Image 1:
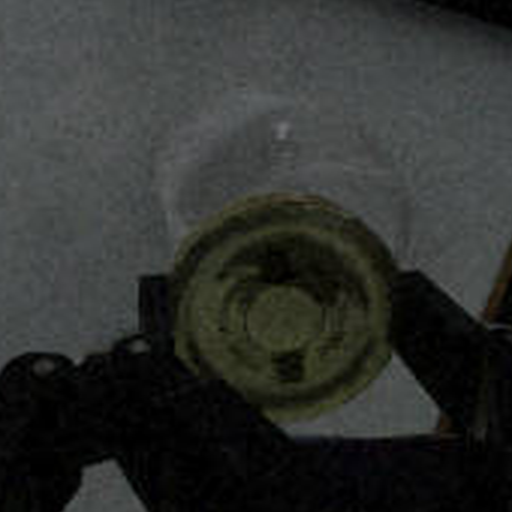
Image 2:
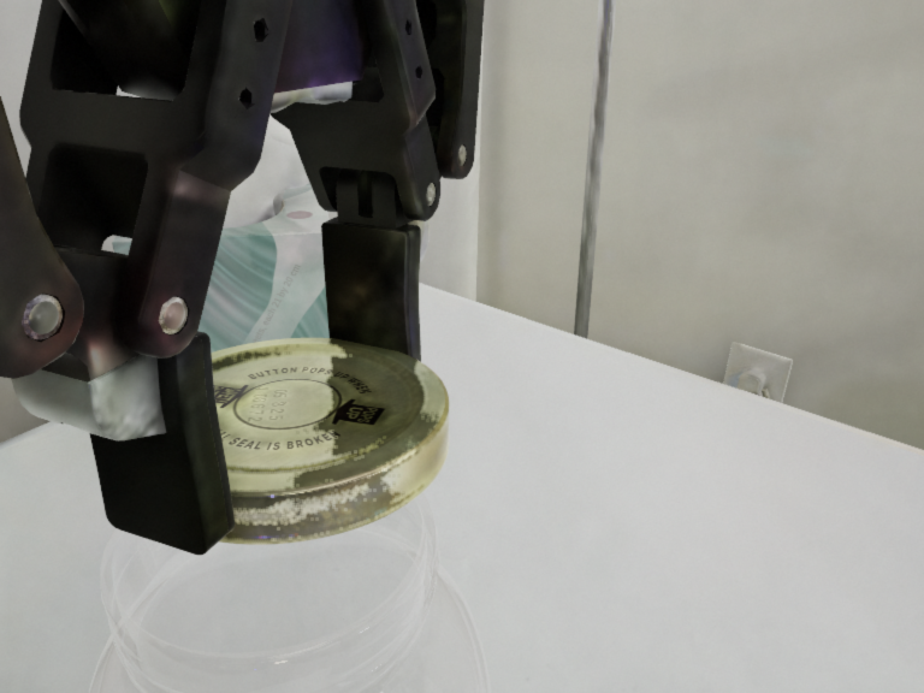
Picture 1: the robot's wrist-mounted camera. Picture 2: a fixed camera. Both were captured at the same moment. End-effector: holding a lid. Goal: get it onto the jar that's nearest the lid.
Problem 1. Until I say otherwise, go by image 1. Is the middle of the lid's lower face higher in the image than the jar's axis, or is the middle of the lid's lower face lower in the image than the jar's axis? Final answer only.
Lower
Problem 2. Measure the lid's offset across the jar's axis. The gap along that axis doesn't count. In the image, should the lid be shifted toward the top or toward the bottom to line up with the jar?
Toward the top
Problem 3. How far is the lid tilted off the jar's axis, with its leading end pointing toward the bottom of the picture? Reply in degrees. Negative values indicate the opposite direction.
-2
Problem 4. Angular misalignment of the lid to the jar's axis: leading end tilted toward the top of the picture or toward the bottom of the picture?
Up
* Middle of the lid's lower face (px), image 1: (274,302)
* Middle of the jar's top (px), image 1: (338,265)
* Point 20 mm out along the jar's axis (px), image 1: (368,293)
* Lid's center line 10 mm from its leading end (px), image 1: (283,318)
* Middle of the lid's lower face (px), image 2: (293,444)
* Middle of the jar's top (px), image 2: (273,528)
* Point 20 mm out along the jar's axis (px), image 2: (261,441)
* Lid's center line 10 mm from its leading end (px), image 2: (289,402)
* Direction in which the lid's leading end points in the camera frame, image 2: [-0.02, 0.91, 0.41]
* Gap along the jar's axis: 4.1 mm
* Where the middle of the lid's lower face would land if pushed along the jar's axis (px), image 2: (295,460)
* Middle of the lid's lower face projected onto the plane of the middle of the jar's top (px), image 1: (270,296)
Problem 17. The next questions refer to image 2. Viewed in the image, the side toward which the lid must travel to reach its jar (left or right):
Left
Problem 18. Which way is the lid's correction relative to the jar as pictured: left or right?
Left
